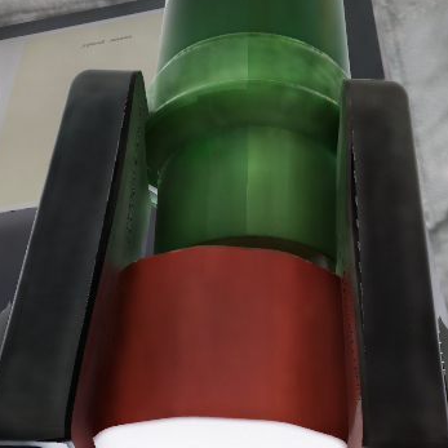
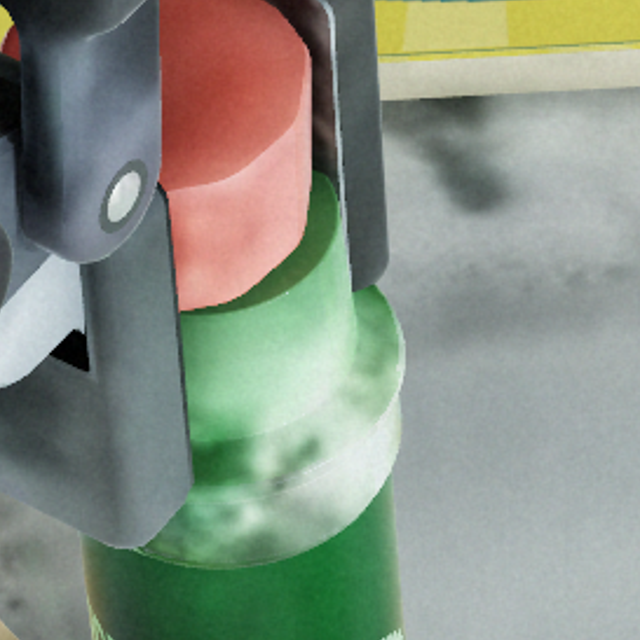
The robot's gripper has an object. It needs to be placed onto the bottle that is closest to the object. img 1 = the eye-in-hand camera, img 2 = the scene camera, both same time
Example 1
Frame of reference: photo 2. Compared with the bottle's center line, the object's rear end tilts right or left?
right
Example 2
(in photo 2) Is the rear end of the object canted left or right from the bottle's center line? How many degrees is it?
4° right
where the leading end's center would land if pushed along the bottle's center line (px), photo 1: (231,275)
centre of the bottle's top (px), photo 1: (250,290)
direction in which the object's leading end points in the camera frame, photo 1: [0.01, -0.76, 0.65]
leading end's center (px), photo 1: (230,297)
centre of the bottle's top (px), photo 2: (204,219)
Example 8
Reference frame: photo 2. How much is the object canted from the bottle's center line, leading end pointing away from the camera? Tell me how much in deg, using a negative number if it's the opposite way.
4
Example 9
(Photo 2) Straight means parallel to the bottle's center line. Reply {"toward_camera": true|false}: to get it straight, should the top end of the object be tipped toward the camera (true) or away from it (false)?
{"toward_camera": false}
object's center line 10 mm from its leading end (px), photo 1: (224,404)
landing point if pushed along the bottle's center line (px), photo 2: (156,219)
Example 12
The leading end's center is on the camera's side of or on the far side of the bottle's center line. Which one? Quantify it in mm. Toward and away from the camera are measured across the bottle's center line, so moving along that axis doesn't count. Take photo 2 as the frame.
0 mm
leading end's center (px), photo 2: (154,197)
